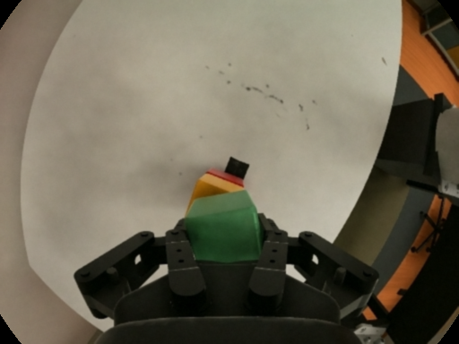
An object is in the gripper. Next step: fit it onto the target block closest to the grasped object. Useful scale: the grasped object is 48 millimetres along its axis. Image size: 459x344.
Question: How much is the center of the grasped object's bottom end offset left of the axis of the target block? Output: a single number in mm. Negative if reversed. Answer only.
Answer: -13.2
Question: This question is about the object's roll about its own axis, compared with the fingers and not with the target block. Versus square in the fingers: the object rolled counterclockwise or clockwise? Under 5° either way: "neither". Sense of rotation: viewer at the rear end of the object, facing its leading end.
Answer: counterclockwise
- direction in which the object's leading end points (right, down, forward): [-0.03, -0.15, 0.99]
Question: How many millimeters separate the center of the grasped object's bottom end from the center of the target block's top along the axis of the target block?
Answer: Hard to tell at this size: roughly 4 to 23 mm. A closer look would help.
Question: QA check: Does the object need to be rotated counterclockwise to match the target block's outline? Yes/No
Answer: No
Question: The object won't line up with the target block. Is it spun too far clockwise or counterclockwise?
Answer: It's spun 32° too far counterclockwise.
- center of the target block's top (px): (212,211)
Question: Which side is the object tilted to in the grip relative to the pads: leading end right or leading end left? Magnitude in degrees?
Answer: 1° left
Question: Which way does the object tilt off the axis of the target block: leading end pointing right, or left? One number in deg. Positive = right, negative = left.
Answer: -5
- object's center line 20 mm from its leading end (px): (225,228)
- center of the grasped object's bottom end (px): (225,218)
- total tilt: 5°
